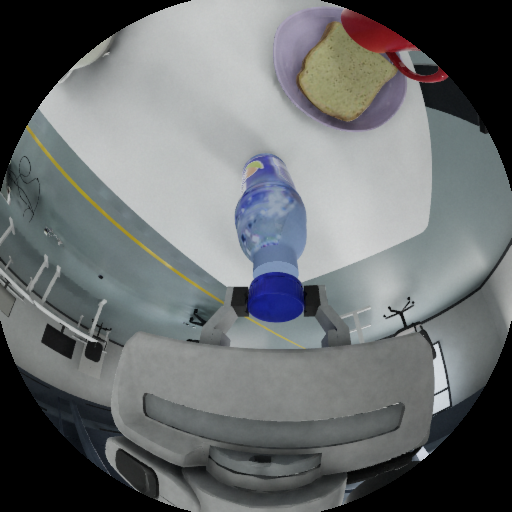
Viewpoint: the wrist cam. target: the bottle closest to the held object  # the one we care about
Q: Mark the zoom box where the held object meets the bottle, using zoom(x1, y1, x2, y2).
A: zoom(230, 240, 330, 340)
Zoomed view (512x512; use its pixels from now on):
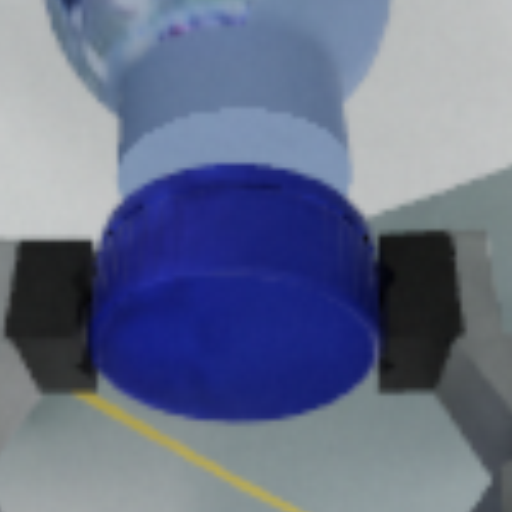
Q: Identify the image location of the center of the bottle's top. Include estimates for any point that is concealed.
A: (235, 184)
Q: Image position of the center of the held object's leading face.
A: (237, 256)
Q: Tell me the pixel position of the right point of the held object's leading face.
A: (375, 251)
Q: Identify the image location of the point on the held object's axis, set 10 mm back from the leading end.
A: (236, 312)
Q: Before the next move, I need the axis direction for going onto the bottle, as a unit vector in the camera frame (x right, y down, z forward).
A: [0.00, -0.74, 0.67]
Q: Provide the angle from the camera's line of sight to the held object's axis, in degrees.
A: 52°
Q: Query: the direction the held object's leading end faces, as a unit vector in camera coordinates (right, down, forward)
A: [0.08, -0.66, 0.74]
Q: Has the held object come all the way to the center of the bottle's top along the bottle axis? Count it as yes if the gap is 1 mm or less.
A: no
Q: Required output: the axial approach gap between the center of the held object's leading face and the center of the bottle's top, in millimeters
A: 8.1 mm
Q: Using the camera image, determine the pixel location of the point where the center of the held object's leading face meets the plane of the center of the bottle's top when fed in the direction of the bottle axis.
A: (233, 210)
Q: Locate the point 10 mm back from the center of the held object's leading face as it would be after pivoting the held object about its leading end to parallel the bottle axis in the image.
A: (241, 316)
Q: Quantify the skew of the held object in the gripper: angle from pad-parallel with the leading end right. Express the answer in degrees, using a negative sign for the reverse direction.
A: -1
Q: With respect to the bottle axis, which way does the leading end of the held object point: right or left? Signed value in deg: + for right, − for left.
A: +4
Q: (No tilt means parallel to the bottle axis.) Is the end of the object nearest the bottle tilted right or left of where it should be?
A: right
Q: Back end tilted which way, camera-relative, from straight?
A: Toward the camera.
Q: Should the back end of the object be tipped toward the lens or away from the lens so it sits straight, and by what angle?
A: Away from the lens, 7°
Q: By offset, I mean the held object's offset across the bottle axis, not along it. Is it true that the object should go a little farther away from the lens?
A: No
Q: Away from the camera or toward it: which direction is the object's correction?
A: Toward the camera.
